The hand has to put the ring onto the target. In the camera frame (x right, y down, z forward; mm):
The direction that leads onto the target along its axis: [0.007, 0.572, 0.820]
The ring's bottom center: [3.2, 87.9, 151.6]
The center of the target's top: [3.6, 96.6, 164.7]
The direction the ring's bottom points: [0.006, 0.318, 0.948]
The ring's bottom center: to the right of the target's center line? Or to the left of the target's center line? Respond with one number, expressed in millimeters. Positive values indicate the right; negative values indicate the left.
-0.3
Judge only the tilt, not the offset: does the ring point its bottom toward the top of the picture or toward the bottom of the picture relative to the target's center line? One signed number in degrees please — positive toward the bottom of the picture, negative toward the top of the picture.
-16
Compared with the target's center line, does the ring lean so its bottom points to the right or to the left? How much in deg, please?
0 degrees
